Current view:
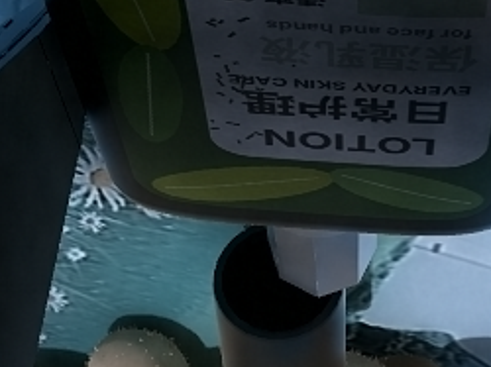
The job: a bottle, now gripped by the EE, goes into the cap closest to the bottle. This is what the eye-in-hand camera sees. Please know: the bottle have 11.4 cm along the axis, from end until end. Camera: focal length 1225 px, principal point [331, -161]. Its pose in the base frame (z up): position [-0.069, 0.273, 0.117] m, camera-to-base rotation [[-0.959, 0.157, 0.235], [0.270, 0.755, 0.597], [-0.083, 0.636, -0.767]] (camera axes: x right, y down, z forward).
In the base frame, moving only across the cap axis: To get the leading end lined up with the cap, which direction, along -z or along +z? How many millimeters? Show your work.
Move right ≈ -7.0 mm, along [-0.95, 0.26, -0.15]
Move to the far side ≈ 0.3 mm, along [0.14, -0.04, -0.99]
z: -7.0 × -0.15 + 0.3 × -0.99 = 0.8 mm
Answer: +z, 0.8 mm

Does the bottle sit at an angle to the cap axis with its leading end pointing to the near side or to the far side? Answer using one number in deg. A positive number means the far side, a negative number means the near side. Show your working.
If it were straight, the bottle would be seen about 32° from end-on
It's seen about 23° from end-on
Its tail end leans 32 - 23 = 9° to the near side, so its leading end points to the far side
Answer: 9

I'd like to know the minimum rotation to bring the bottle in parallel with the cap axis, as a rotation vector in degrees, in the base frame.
[9, -2, 1]

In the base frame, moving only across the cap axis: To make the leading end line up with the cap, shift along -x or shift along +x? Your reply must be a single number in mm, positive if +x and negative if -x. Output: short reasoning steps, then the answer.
Move right ≈ -7.0 mm, along [-0.95, 0.26, -0.15]
Move to the far side ≈ 0.3 mm, along [0.14, -0.04, -0.99]
x: -7.0 × -0.95 + 0.3 × 0.14 = 6.7 mm
Answer: 6.7

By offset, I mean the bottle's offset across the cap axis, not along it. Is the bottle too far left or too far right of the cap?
right

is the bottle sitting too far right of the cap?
yes

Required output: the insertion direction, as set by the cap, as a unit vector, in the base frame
[0.26, 0.97, 0.00]

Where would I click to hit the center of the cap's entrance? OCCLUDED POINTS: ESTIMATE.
[278, 277]

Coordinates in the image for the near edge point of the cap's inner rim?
[280, 331]

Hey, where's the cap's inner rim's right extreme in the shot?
[336, 273]

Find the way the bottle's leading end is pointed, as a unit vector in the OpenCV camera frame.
[0.01, 0.66, 0.75]

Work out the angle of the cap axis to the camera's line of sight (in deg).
31 degrees

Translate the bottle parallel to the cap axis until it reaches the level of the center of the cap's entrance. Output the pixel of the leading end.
[323, 276]
